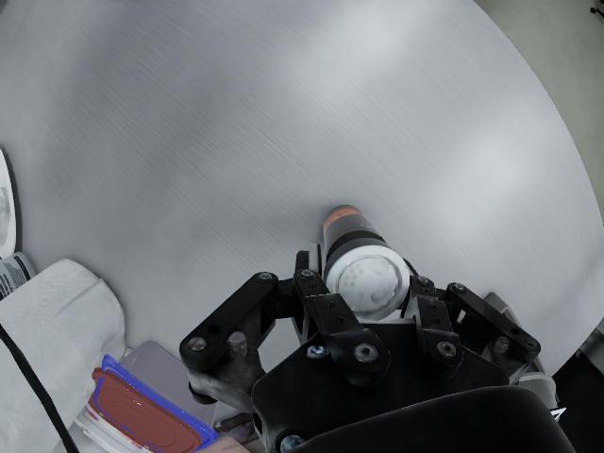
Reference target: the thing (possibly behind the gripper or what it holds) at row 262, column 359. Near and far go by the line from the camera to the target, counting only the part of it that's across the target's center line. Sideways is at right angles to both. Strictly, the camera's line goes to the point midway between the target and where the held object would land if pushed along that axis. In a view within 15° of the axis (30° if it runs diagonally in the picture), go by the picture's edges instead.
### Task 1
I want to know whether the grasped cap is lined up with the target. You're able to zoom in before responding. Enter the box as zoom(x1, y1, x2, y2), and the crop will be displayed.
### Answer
zoom(280, 170, 440, 330)
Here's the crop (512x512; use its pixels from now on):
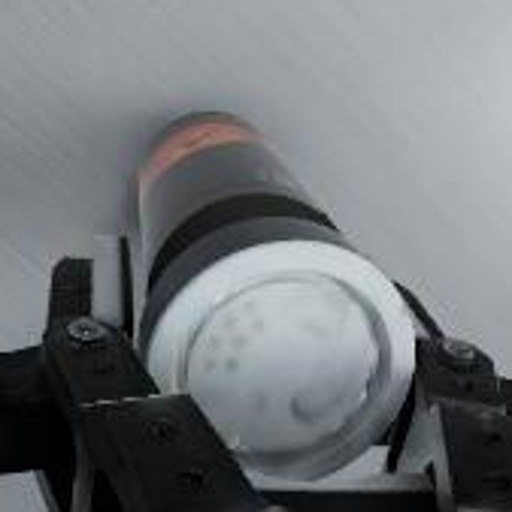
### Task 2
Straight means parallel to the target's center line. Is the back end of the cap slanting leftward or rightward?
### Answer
It slants rightward.
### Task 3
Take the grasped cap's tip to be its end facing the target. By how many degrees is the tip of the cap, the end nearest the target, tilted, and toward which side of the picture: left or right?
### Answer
3° to the left
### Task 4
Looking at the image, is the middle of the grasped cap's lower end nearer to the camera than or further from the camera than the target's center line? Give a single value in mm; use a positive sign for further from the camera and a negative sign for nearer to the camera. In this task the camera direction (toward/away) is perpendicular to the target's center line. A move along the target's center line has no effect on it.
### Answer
-4.5
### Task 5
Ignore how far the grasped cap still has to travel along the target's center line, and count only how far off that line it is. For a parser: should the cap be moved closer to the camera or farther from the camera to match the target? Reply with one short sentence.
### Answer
It should be moved farther from the camera.
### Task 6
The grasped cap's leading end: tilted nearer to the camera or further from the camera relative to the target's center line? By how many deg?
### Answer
0 degrees
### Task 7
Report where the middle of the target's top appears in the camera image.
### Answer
(253, 296)
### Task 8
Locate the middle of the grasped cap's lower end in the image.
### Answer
(266, 339)
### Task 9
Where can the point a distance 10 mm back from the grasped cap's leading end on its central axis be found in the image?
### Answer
(279, 368)
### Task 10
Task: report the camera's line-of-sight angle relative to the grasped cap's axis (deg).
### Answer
28 degrees
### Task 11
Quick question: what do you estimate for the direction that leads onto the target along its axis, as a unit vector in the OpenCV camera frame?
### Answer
[0.06, -0.26, 0.96]
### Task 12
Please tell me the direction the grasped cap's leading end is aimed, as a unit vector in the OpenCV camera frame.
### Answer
[0.01, -0.24, 0.97]
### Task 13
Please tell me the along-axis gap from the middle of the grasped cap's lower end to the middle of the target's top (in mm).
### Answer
27.2 mm
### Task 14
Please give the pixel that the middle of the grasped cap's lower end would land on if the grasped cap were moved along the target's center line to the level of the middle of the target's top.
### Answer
(244, 276)
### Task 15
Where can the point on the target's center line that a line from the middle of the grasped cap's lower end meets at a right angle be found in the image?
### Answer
(276, 362)
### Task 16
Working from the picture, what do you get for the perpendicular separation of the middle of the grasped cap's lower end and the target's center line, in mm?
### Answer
4.6 mm
